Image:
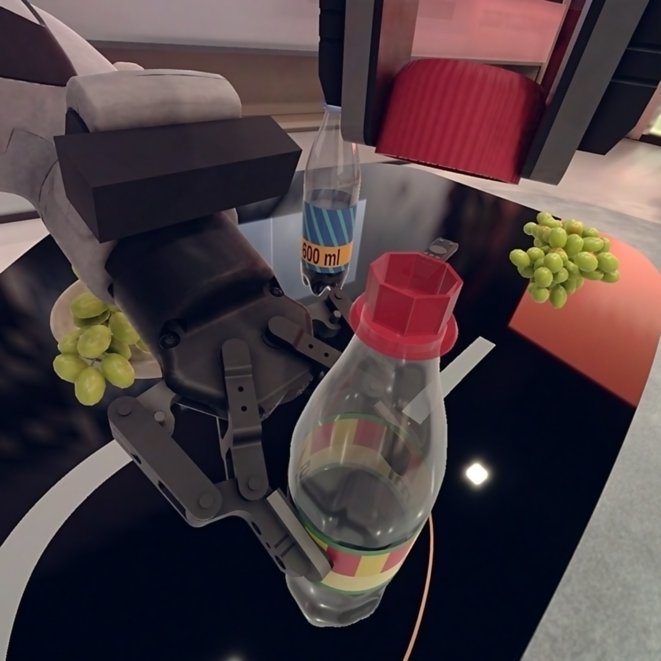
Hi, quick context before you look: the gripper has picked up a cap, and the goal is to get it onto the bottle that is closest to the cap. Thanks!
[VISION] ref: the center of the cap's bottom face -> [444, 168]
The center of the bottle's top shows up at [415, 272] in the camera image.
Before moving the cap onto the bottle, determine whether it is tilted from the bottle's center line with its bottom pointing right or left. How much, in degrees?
Left, 2°

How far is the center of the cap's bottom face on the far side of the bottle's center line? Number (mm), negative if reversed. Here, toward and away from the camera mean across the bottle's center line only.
-4.7

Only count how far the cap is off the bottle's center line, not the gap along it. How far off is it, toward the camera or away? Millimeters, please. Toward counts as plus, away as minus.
+4.7 mm

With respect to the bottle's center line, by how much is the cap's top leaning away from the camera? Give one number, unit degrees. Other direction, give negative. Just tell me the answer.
16

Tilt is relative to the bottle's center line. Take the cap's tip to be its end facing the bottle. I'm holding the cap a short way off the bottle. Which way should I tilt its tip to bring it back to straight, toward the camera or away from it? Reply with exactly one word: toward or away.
away
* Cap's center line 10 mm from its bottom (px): [460, 116]
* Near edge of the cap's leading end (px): [445, 166]
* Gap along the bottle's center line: 28.2 mm
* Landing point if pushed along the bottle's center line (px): [414, 281]
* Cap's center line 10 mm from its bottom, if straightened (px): [458, 115]
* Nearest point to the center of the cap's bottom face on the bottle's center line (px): [444, 162]
